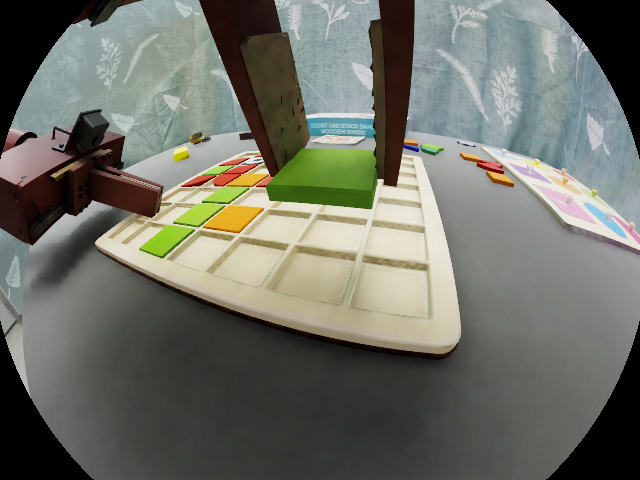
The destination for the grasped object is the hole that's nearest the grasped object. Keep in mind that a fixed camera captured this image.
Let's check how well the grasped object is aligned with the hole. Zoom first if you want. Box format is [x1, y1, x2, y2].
[210, 150, 440, 380]
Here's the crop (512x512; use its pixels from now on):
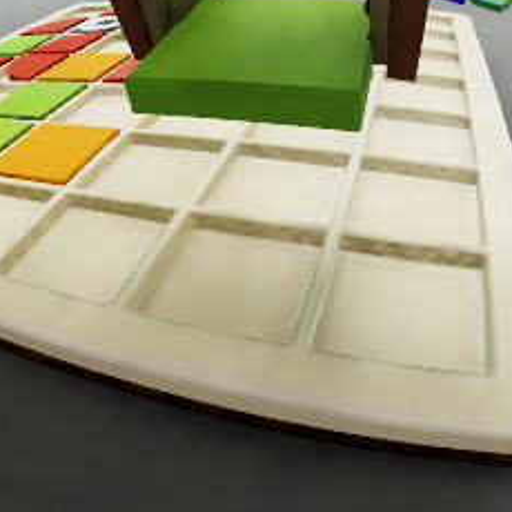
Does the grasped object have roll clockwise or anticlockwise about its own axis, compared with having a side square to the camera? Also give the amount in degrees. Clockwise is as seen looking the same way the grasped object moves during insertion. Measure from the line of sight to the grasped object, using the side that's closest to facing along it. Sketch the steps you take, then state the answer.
Across its lower end, its midline runs from (174, 60) to (372, 72)
Square to the camera, that would run from (166, 74) to (370, 59)
So it's rolled about 17° clockwise
So: 17 deg clockwise
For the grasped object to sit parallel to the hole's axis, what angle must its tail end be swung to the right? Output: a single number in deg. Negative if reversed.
3
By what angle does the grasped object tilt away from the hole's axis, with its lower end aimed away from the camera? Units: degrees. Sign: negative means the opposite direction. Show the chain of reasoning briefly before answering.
If it were straight, the grasped object would be seen about 70° from end-on
It's seen about 63° from end-on
Its tail end leans 70 - 63 = 7° nearer to the camera, so its lower end points further from the camera
So: 7
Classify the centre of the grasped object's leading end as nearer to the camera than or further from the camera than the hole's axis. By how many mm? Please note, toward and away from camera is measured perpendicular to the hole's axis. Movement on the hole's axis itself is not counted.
0.8 mm nearer
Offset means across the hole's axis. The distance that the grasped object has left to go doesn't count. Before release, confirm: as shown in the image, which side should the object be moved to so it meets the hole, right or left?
Left
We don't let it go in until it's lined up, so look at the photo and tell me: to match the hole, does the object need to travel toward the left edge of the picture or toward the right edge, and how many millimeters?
Toward the left edge, 7.0 mm
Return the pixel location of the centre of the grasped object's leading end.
(268, 64)
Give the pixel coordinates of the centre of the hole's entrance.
(231, 269)
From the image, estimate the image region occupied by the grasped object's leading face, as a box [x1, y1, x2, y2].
[129, 23, 379, 133]
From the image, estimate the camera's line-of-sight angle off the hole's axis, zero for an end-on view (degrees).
48
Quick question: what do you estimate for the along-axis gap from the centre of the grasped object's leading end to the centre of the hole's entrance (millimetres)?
34.6
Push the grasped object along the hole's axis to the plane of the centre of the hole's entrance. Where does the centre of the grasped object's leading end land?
(274, 269)
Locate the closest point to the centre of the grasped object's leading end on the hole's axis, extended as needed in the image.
(212, 66)
